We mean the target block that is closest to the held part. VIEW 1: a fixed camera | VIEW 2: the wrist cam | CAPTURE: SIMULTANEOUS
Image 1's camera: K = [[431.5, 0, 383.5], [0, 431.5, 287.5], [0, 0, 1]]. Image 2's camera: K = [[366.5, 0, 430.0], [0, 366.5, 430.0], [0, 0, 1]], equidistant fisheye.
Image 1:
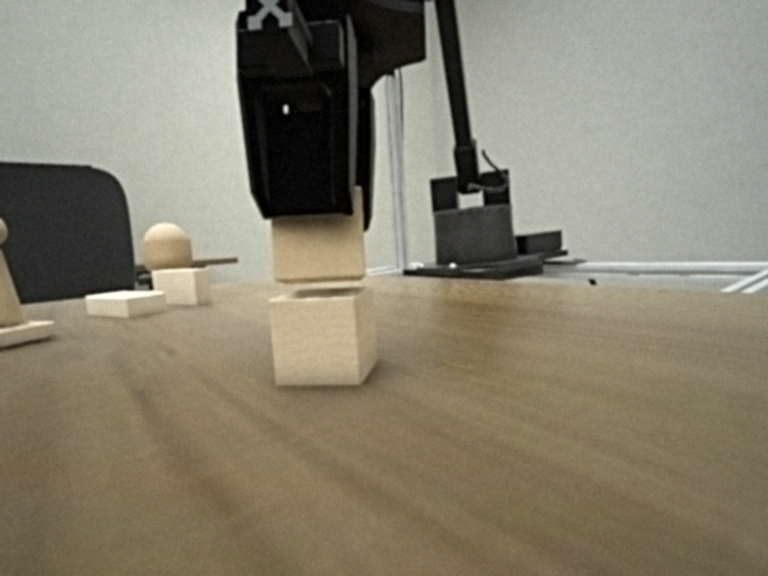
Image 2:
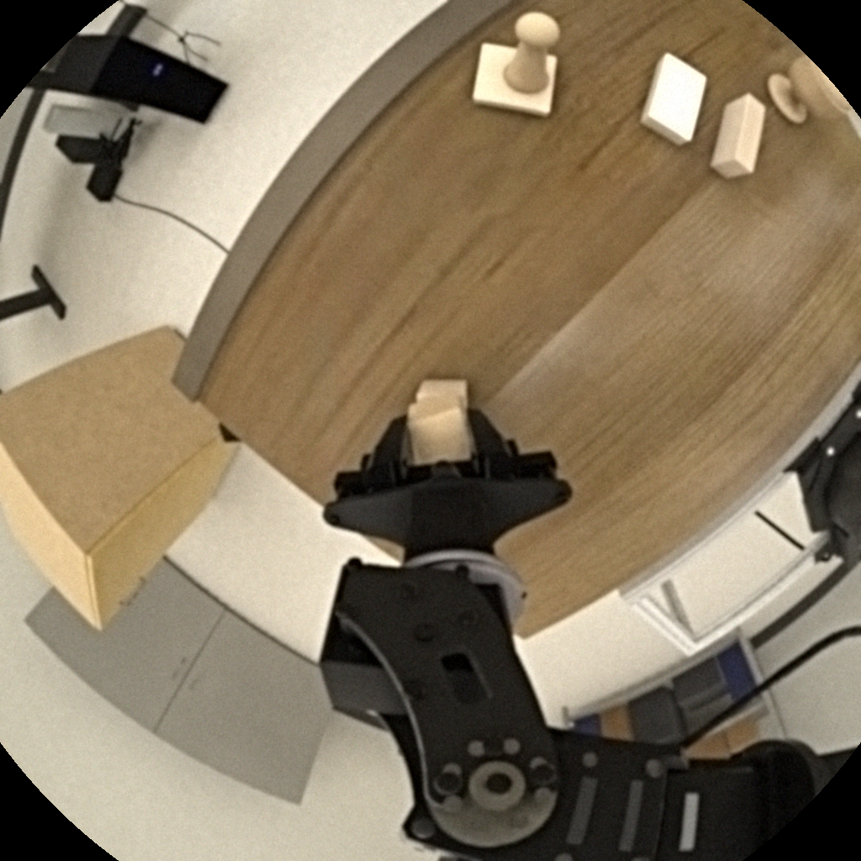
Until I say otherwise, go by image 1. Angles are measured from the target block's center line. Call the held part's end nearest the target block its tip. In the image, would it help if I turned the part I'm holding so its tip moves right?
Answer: Yes
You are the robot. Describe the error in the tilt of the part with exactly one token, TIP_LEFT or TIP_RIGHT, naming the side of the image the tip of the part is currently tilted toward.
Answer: TIP_LEFT
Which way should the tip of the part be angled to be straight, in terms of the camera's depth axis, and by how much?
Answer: Away from the camera, 7°
